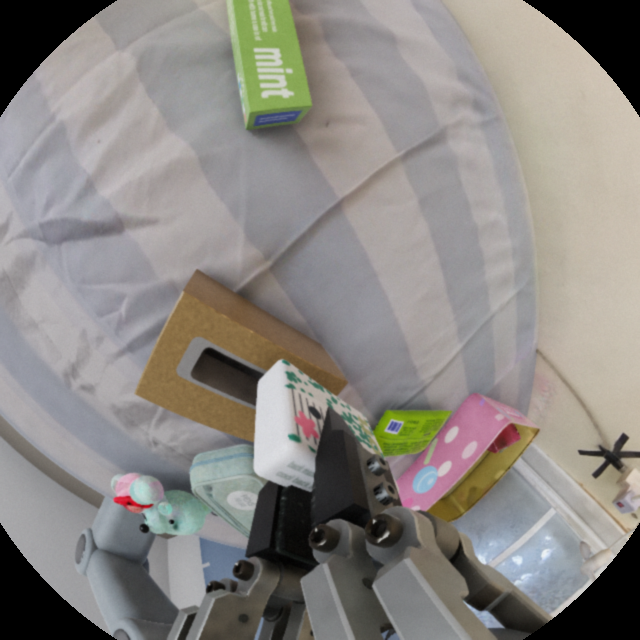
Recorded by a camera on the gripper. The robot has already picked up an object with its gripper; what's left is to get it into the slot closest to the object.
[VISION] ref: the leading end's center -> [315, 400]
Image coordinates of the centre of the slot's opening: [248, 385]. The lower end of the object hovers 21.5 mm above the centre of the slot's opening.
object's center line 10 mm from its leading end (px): [318, 414]
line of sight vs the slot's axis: 36°
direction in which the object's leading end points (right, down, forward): [-0.16, -0.35, 0.92]
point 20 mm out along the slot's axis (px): [252, 410]
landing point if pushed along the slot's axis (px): [303, 376]
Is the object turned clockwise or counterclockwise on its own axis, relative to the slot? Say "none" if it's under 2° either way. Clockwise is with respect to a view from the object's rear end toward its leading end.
clockwise
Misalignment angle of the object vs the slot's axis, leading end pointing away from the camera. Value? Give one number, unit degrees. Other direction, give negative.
4
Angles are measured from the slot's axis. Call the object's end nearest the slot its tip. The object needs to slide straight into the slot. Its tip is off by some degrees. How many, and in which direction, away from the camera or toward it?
4 degrees, away from the camera.
